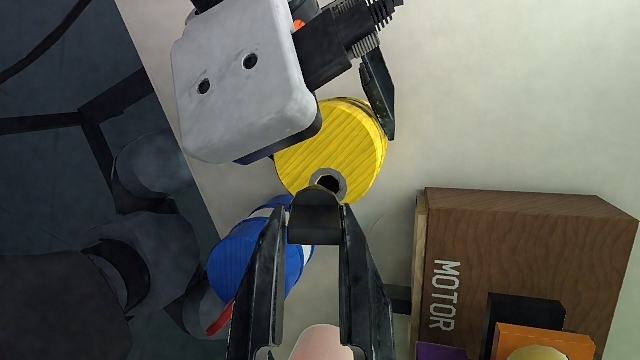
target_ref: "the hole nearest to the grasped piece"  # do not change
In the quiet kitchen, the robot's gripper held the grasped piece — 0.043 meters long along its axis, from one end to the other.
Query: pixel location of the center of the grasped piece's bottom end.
(316, 193)
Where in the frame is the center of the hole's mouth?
(327, 186)
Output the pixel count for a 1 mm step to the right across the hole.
1.7
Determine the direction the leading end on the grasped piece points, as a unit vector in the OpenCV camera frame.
[0.01, -0.33, 0.94]
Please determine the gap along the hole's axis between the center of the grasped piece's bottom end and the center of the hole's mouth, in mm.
24.0 mm
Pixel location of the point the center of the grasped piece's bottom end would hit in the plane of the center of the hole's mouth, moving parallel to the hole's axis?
(327, 179)
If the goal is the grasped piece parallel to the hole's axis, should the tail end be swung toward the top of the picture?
yes
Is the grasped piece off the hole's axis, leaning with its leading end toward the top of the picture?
yes
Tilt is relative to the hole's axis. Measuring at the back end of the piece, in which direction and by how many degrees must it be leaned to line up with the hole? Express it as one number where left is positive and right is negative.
+14.2°
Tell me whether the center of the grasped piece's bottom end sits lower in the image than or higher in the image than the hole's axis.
higher
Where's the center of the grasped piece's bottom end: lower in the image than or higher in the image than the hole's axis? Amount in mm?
higher, 4.1 mm
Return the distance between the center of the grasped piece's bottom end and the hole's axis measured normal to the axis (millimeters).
4.1 mm
